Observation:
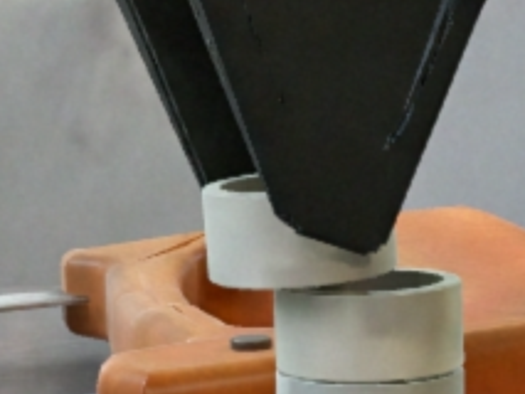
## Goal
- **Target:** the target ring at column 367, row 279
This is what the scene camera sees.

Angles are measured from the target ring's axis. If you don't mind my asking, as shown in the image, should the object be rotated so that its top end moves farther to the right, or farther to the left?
Its top end should move 3° farther to the right.
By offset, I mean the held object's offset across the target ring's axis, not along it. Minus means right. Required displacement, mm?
-7.2 mm
